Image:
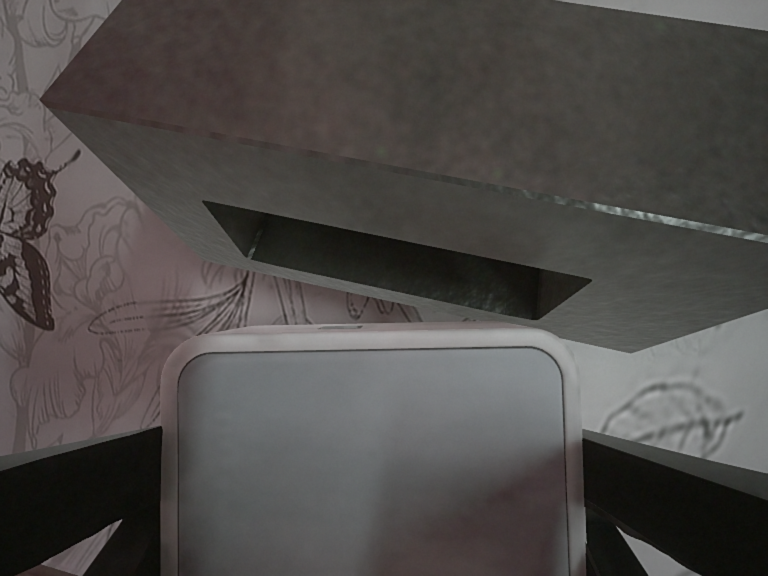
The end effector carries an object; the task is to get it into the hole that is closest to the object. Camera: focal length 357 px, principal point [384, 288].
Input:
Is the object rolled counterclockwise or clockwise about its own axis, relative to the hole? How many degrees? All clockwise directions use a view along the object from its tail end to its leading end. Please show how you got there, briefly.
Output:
Across its leading end, its midline runs from [211, 329] to [531, 323]
Matched to the hole, that would run from [213, 329] to [533, 323]
So it's rolled about 1° clockwise
Answer: 1° clockwise

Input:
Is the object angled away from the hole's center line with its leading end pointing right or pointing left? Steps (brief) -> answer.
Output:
Leading end at [371, 326]
30 mm back along its center line: [374, 488]
If it were straight, that would be at [325, 505]
The difference has a component of 46.1 px right
At about 5.83 px/mm, that's 46.1 / 5.83 = 7.9 mm
Its tail end leans asin(7.9 / 30) = 15° that way, so its leading end points left
Answer: left

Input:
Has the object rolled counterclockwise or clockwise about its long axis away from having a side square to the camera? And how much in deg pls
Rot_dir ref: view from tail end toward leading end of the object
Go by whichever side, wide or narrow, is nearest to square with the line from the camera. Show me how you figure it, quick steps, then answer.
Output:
Across its leading end, its midline runs from [211, 329] to [531, 323]
Square to the camera, that would run from [208, 330] to [528, 322]
So it's rolled about 3° counterclockwise
Answer: 3° counterclockwise

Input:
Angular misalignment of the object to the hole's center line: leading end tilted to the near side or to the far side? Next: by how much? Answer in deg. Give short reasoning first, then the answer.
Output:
If it were straight, the object would be seen about 75° from end-on
It's seen about 94° from end-on
Its tail end leans 94 - 75 = 19° to the far side, so its leading end points to the near side
Answer: 19° to the near side

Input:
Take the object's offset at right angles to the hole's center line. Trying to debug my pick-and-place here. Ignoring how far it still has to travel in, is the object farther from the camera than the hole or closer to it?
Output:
Farther
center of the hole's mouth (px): [387, 267]
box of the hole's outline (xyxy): [200, 199, 594, 321]
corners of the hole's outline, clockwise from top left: [200, 199], [594, 279], [536, 321], [246, 259]
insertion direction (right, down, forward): [0.22, -0.90, 0.37]
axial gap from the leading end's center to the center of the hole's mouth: 12.0 mm
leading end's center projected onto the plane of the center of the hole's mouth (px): [385, 270]
